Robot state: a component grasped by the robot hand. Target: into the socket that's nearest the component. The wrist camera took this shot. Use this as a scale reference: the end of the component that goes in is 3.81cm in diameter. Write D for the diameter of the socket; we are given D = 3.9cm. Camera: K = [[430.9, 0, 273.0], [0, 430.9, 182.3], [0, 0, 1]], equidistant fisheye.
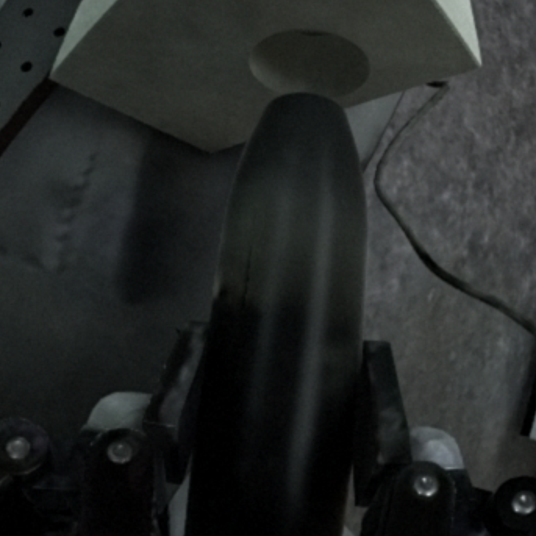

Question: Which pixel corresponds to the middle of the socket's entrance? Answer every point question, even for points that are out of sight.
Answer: (309, 68)
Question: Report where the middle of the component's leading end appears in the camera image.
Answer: (304, 112)
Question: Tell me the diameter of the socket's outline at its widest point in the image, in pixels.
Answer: 121 px
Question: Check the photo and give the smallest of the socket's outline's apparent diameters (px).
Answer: 70 px
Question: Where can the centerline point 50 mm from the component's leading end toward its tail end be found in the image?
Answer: (291, 278)
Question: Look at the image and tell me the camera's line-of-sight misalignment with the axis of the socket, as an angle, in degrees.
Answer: 54.7°
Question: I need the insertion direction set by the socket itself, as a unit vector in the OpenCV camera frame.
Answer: [0.11, -0.94, 0.34]
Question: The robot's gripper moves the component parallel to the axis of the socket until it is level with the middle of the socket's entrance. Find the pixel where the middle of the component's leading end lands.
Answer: (308, 68)
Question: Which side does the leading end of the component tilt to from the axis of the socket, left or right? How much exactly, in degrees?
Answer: left, 0.8°
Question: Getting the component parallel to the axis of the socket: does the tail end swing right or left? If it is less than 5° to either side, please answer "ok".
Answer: ok
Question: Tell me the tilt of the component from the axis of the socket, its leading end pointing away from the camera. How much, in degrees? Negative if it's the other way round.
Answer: 3.0
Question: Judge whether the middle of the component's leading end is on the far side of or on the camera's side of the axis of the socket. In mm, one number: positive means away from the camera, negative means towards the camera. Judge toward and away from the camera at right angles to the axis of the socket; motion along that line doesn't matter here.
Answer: 0.1
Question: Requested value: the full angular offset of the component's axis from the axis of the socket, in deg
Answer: 3.1°
